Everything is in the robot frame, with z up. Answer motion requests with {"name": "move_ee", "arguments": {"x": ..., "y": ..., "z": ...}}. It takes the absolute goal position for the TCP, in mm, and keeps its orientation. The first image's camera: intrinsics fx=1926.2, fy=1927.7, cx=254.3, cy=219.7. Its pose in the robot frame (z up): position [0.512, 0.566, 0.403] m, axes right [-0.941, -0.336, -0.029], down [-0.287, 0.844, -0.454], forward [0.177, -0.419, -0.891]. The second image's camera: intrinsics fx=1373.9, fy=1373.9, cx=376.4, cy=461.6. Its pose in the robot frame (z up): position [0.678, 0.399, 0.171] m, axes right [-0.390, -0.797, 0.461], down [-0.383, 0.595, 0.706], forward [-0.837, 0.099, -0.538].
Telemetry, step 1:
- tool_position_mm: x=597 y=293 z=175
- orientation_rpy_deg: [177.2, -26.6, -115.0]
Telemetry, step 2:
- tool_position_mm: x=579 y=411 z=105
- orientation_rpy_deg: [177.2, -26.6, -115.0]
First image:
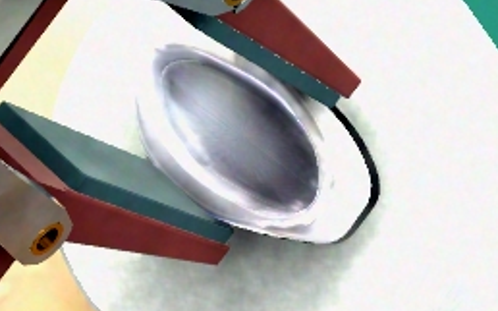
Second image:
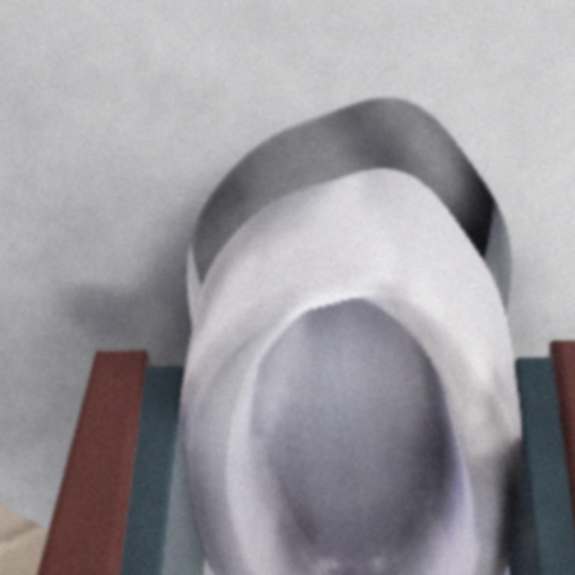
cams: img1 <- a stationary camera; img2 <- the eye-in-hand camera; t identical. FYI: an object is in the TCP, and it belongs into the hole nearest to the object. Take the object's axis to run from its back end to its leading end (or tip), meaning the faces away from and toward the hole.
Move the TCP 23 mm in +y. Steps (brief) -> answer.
Now at x=579 y=411 z=105
Move by x=0 y=23 z=0
x: 579 + 0 = 579
y: 411 + 23 = 434
z: 105 + 0 = 105
Answer: {"name": "move_ee", "arguments": {"x": 579, "y": 434, "z": 105}}
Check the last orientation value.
[177.2, -26.6, -115.0]
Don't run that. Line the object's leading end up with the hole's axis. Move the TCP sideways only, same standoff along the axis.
{"name": "move_ee", "arguments": {"x": 581, "y": 410, "z": 105}}
